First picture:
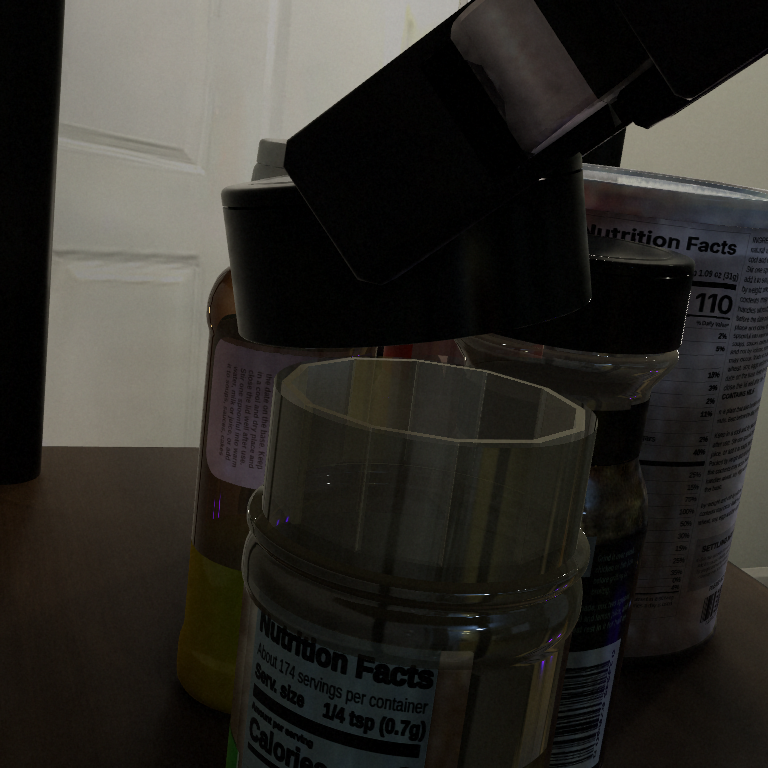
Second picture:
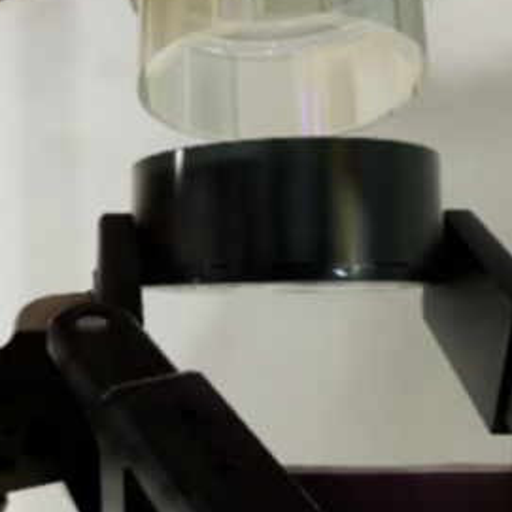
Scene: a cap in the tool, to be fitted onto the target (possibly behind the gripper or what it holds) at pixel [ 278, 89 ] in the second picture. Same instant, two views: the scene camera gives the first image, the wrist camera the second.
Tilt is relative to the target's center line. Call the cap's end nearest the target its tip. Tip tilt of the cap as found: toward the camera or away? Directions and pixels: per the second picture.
As found, the tip is tilted 13° toward the camera.
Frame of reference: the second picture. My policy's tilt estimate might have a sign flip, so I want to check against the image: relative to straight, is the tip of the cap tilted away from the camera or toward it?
The tip is tilted toward the camera.
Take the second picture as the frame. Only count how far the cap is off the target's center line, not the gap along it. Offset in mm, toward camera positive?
-5 mm
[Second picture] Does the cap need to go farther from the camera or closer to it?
Closer to the camera, by 5 mm.
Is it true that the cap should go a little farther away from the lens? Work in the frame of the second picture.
No
